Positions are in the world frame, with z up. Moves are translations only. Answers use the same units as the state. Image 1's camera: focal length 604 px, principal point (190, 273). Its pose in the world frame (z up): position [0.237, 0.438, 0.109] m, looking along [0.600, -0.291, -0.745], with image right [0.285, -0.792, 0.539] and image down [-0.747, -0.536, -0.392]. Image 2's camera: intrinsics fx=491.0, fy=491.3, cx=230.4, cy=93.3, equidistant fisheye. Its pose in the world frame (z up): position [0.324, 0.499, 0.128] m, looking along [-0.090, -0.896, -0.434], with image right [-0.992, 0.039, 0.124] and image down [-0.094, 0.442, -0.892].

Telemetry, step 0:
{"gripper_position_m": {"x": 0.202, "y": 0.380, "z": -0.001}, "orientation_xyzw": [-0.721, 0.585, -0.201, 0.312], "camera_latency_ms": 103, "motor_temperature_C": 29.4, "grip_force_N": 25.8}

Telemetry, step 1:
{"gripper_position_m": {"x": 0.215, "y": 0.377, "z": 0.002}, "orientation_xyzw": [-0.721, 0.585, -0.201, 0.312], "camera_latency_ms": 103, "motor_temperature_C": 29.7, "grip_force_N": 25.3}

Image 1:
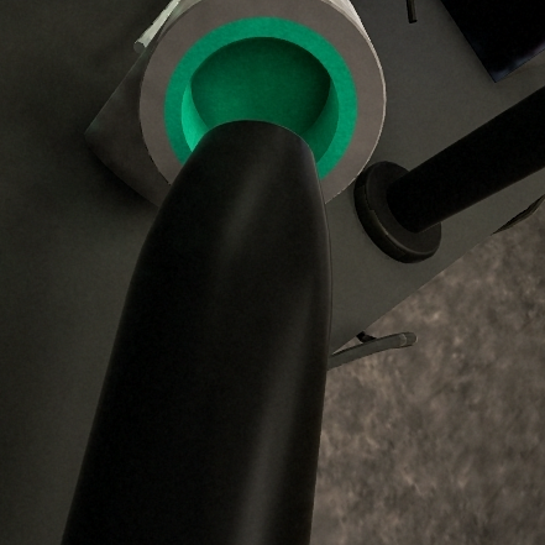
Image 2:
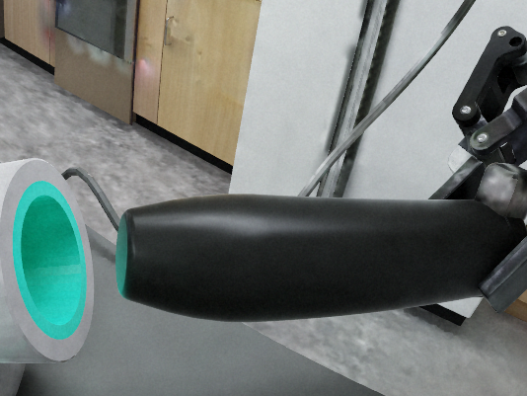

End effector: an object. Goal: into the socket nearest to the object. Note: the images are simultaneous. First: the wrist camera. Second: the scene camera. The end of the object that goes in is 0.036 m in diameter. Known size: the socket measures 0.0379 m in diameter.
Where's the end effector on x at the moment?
0.215

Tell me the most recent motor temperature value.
29.7 C

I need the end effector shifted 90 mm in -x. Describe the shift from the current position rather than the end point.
{"x": -0.090, "y": 0.000, "z": 0.000}
